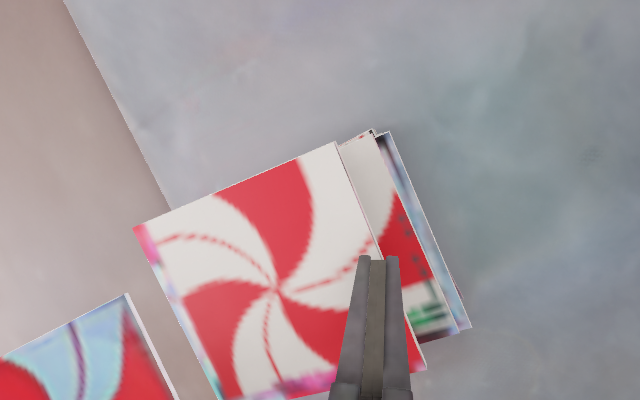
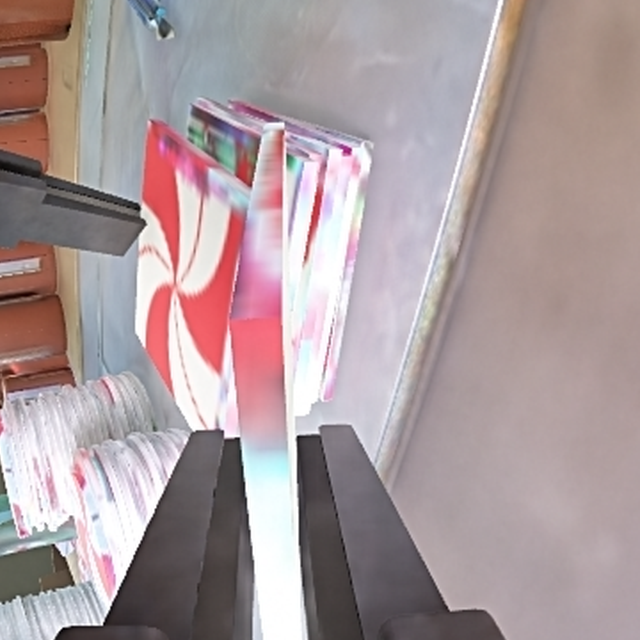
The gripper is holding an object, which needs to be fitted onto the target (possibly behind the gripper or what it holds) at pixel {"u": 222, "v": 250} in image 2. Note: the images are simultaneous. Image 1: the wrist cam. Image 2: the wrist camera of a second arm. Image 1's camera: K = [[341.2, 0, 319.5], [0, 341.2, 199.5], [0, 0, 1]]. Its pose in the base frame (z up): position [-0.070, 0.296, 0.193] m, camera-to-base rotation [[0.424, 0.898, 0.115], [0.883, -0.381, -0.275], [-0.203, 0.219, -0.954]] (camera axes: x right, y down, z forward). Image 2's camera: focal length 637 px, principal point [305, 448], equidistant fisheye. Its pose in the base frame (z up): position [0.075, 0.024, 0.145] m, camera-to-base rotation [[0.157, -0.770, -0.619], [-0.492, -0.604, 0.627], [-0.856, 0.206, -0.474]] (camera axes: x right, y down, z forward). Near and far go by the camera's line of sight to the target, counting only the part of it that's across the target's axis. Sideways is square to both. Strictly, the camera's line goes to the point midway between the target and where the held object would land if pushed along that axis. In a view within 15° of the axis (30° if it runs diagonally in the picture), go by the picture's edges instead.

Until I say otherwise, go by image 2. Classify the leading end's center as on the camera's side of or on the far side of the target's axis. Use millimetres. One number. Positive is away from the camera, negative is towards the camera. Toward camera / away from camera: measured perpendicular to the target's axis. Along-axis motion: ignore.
-10.5
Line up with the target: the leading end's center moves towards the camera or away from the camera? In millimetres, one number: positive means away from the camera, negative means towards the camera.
10.5
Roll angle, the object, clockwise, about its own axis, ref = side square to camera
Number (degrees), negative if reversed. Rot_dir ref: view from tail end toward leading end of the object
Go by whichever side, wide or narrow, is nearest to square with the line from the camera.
29
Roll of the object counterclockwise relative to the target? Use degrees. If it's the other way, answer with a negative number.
-2
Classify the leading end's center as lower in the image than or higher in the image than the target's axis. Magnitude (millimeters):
11.1 mm lower
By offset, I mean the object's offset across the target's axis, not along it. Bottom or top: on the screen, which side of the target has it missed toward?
bottom
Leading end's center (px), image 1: [275, 290]
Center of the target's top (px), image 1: [318, 273]
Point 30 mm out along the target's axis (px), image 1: [302, 305]
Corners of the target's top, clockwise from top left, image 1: [188, 218], [372, 132], [461, 334], [275, 385]
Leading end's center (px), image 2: [189, 283]
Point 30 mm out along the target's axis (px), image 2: [148, 257]
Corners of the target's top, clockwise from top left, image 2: [188, 102], [305, 161], [263, 427], [172, 307]
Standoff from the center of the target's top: 18.4 mm
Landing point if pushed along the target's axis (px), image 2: [235, 278]
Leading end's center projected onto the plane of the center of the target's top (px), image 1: [287, 273]
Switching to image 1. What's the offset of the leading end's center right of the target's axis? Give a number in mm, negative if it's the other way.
-12.8
